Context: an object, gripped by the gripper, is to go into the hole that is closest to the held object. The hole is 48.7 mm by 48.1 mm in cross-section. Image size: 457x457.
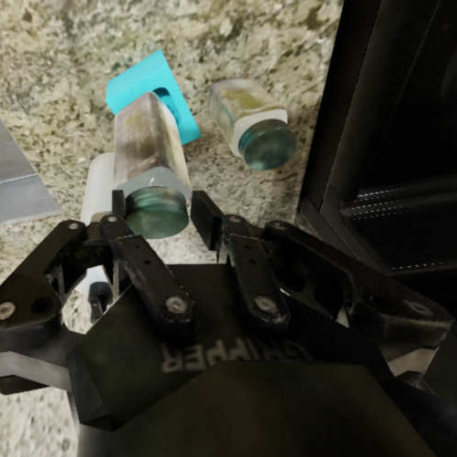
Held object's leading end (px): [144, 117]
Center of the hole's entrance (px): [153, 115]
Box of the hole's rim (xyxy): [121, 83, 184, 142]
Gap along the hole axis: 16.6 mm
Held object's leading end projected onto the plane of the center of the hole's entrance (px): [143, 109]
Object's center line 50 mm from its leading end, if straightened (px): [148, 146]

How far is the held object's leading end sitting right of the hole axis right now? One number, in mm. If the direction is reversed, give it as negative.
-8.6

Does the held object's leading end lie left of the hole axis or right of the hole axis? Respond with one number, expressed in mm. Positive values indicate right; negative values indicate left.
-8.6

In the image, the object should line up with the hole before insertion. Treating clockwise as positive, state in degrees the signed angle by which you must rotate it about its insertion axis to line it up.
+7°

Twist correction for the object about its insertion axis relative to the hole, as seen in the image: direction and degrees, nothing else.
clockwise 7°

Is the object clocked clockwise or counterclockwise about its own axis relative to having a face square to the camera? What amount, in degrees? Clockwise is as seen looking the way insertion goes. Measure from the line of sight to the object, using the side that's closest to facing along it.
Counterclockwise, 28°

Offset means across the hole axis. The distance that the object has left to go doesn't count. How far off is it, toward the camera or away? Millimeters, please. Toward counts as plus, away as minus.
+8.7 mm

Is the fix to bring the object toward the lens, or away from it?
Away from the lens, 8.7 mm.

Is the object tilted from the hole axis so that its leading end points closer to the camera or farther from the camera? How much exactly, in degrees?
Closer, 9°
